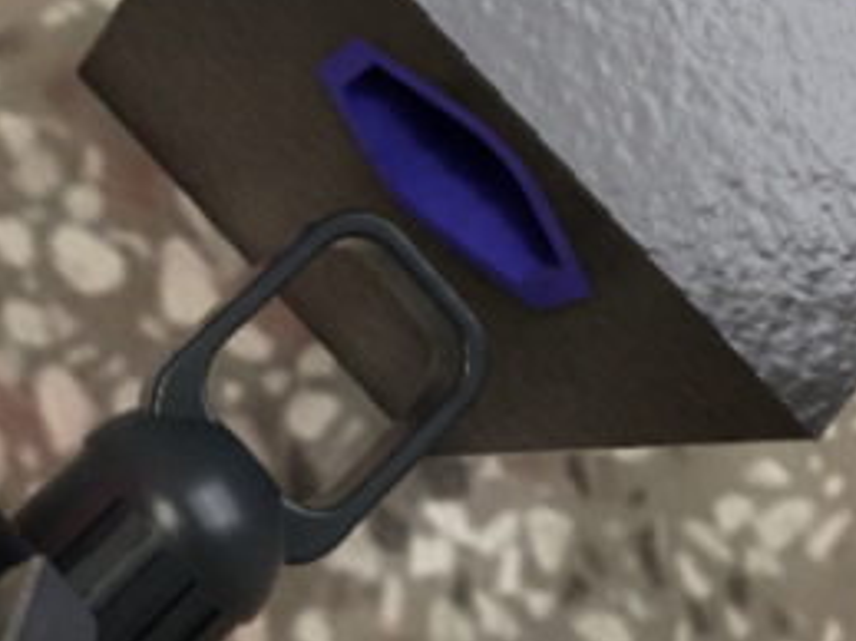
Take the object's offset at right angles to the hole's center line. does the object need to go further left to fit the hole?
yes
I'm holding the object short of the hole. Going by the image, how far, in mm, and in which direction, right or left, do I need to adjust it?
5.7 mm, left
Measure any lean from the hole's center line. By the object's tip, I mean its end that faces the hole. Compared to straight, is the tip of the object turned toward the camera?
Yes
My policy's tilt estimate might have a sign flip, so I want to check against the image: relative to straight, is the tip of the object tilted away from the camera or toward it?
The tip is tilted toward the camera.
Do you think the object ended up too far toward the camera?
No
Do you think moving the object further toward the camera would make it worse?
No
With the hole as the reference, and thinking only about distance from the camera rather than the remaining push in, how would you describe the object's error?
Further from the camera than the target
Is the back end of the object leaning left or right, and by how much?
Left, 1.7°
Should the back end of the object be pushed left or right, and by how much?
Right, 1.7°
